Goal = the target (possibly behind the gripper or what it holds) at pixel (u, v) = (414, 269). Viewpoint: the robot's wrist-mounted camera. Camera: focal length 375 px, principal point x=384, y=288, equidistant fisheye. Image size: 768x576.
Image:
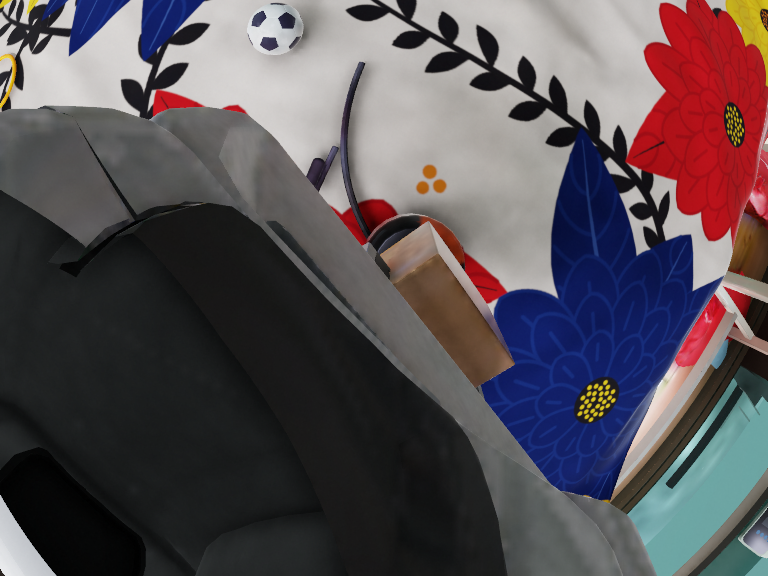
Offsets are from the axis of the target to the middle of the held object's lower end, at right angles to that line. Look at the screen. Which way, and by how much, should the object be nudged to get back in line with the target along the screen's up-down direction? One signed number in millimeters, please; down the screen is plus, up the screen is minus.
-11.1 mm

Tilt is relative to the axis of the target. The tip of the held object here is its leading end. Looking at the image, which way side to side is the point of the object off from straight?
Right

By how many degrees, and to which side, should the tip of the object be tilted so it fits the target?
5° to the left

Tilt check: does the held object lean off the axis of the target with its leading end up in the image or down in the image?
Up

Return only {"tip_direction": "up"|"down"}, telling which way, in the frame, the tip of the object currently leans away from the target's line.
{"tip_direction": "up"}

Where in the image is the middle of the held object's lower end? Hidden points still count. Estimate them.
x=414, y=295

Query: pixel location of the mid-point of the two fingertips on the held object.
x=414, y=324

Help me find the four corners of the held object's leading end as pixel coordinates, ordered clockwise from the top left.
x=337, y=284, x=428, y=220, x=488, y=306, x=402, y=360

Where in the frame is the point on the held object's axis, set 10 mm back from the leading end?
x=415, y=303

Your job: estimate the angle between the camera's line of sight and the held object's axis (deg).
23

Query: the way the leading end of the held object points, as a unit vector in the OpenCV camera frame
[0.05, -0.38, 0.93]

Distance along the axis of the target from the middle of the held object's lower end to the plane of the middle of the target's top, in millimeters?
Can't tell exactly when looking along the axis: probably 0 to 20 mm. A side view would help.

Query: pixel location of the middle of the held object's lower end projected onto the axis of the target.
x=417, y=275

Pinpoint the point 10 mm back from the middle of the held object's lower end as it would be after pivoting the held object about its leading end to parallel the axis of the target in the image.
x=417, y=301

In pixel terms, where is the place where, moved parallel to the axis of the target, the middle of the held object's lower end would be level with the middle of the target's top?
x=411, y=288
